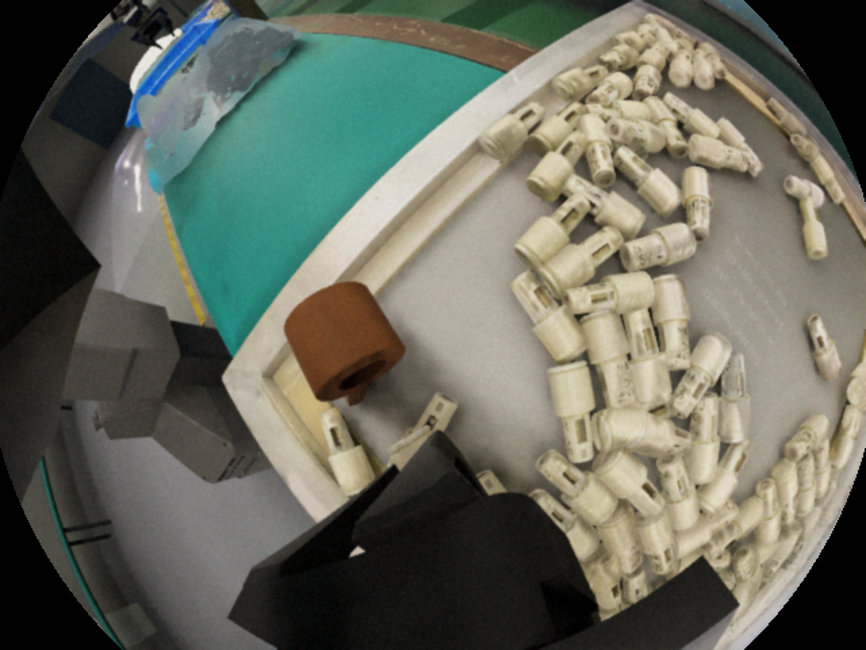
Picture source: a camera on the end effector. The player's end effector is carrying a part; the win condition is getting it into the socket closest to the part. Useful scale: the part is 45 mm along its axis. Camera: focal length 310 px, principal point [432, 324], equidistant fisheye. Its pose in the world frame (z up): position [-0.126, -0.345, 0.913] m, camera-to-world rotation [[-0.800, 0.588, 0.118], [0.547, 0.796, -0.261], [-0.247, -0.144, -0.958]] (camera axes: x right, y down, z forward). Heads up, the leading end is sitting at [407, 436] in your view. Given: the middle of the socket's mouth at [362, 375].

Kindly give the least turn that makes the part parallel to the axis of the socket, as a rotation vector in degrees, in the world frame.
[0, 0, 0]
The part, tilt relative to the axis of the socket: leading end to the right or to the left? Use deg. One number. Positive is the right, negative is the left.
-0.1
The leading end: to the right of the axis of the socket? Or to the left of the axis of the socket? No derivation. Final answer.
right
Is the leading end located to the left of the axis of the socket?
no
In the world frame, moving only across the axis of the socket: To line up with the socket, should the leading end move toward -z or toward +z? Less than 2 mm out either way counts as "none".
+z
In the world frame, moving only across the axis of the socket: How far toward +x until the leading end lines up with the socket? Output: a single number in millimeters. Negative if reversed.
0.8
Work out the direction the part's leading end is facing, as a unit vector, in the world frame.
[0.00, -1.00, 0.00]
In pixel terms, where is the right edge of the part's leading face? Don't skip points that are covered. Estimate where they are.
[427, 423]
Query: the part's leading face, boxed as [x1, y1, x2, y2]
[386, 423, 427, 449]
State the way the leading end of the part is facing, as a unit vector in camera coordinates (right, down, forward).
[-0.55, -0.79, 0.26]
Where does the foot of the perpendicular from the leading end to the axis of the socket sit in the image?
[401, 439]
